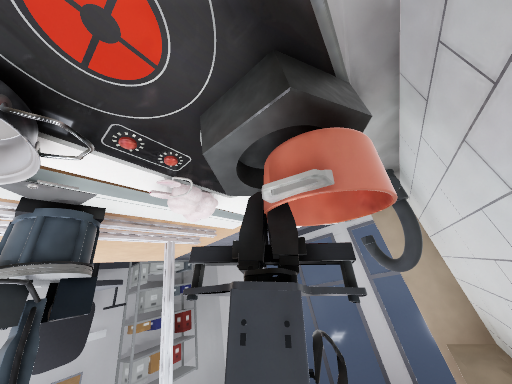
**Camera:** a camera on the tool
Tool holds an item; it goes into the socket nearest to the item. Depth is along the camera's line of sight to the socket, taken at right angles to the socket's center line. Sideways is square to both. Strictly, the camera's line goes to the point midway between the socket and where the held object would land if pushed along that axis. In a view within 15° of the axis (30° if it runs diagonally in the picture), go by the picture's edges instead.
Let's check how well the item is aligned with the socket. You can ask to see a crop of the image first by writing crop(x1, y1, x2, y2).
crop(190, 0, 480, 290)
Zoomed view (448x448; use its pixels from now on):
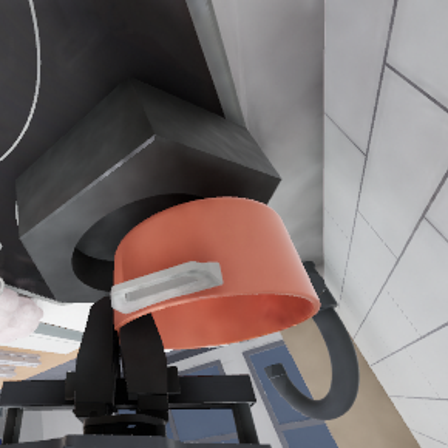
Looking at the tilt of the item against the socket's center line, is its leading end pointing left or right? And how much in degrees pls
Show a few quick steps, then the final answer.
Leading end at [191, 247]
30 mm back along its center line: [202, 302]
If it were straight, that would be at [212, 299]
The difference has a component of 10.8 px left
At about 2.27 px/mm, that's 10.8 / 2.27 = 4.8 mm
Its back end leans asin(4.8 / 30) = 9° that way, so its leading end points right
So: 9 degrees right
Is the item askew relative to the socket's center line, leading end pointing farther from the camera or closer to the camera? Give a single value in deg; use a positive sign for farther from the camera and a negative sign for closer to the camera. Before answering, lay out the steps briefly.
Leading end at [191, 247]
30 mm back along its center line: [202, 302]
If it were straight, that would be at [212, 299]
The difference has a component of 0.5 px farther from the camera
At about 0.75 px/mm, that's 0.5 / 0.75 = 0.7 mm
Its back end leans asin(0.7 / 30) = 1° that way, so its leading end points closer to the camera
So: -1
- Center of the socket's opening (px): [147, 254]
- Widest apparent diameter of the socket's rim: 160 px
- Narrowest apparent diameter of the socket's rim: 87 px
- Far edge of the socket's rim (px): [162, 284]
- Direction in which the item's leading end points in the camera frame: [-0.05, -0.92, 0.38]
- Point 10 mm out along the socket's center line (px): [152, 269]
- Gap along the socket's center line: 6.8 mm
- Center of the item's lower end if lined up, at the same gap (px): [150, 264]
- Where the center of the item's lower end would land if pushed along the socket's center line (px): [186, 237]
